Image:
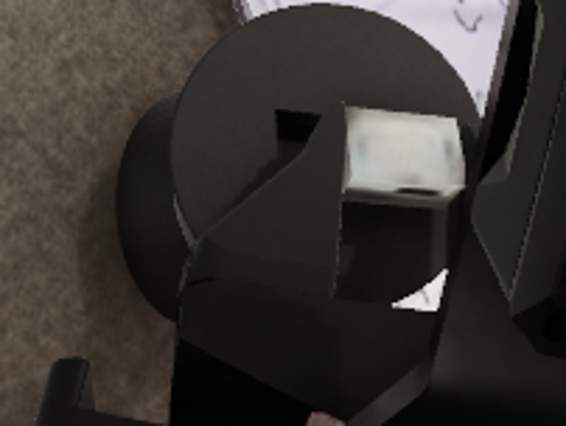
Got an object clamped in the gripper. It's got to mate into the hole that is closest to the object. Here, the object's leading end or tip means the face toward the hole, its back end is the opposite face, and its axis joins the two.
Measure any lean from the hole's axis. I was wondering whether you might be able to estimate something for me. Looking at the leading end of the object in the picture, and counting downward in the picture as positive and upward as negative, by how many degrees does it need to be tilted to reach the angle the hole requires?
-4.5°

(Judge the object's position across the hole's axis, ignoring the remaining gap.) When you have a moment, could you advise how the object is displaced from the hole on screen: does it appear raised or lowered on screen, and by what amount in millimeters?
Lowered, 6.5 mm

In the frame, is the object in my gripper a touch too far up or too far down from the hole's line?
down

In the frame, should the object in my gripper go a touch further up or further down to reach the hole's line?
up

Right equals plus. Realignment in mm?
-12.3 mm

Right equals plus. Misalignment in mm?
12.3 mm
